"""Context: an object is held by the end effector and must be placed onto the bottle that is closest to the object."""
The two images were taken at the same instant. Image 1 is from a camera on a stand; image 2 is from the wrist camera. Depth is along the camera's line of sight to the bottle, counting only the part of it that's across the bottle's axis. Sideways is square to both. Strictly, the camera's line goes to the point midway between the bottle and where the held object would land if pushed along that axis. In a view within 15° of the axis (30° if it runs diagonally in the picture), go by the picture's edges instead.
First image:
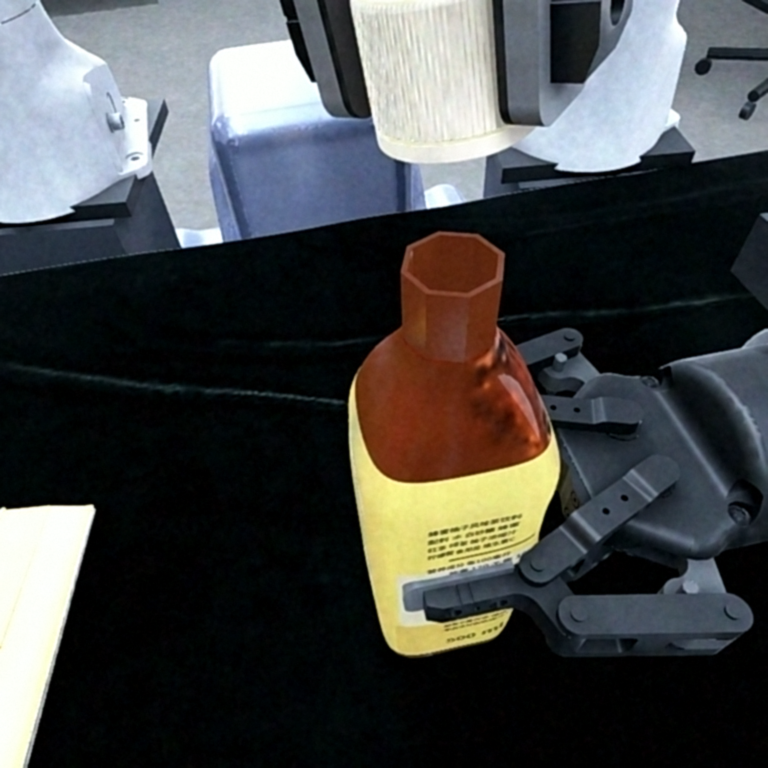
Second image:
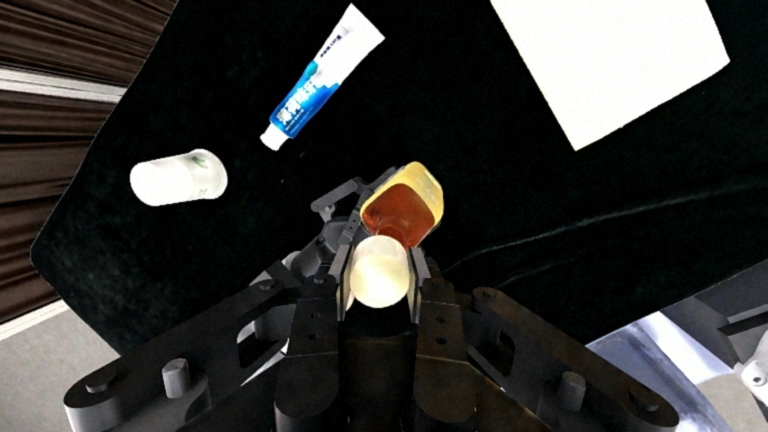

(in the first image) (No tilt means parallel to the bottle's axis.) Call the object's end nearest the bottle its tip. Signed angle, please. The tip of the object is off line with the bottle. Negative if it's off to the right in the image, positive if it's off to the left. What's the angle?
-9°
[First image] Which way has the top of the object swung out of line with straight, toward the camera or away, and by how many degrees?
Away from the camera, 5°
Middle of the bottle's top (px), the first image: [453, 262]
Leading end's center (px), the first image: [458, 130]
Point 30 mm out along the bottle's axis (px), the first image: [458, 135]
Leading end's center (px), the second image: [380, 260]
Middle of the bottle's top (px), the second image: [389, 241]
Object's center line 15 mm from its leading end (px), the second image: [380, 272]
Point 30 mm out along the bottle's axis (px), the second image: [380, 259]
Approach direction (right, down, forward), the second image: [0.18, -0.27, 0.95]
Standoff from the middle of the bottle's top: 31.1 mm
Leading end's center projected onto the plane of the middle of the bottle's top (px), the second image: [389, 241]
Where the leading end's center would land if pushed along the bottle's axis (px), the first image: [452, 262]
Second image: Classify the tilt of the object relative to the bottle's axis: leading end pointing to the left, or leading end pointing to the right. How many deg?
Left, 9 degrees
